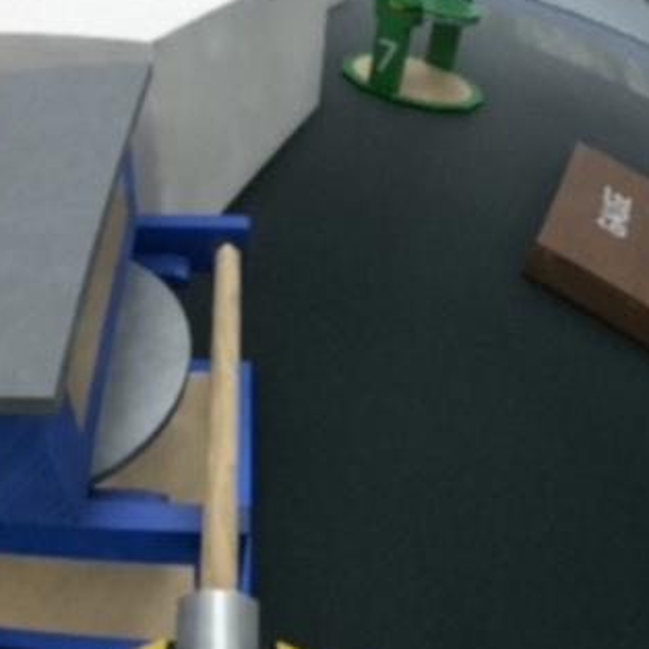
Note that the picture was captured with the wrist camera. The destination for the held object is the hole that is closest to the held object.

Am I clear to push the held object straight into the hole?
Not yet. Swing the held object's tail end 7° away from the camera, pivoting on its leading end. Shift the held object 3.2 mm left and 4.4 mm away from the camera. Then guide it straight in.
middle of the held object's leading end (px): (227, 247)
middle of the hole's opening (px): (219, 250)
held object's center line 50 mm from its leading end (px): (225, 334)
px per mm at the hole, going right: 2.6
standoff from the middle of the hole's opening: 3.4 mm
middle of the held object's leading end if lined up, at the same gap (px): (218, 256)
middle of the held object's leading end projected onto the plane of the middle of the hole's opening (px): (228, 242)
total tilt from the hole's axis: 7°
